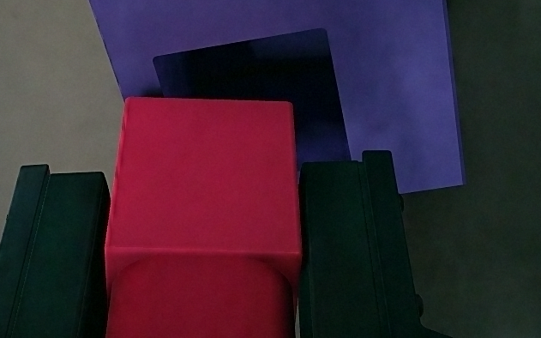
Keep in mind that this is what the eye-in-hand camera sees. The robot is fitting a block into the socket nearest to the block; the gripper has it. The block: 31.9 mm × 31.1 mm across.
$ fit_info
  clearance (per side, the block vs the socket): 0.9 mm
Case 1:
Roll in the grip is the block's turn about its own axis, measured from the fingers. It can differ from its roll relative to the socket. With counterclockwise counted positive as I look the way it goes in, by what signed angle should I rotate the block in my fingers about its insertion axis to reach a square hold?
5°
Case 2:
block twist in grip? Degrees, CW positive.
+5°
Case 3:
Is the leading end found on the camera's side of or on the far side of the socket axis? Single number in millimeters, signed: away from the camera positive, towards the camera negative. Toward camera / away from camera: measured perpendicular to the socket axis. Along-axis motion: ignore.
8.6
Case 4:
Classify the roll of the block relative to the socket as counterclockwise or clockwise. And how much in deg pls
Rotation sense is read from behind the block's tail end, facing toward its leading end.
clockwise, 14°
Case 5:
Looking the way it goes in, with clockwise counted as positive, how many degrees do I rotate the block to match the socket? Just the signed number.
-14
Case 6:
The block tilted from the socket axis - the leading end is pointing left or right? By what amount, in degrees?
0°
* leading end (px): (207, 163)
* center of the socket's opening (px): (255, 111)
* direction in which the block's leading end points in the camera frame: [0.02, -0.58, 0.81]
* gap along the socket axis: 5.4 mm
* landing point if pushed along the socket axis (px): (208, 145)
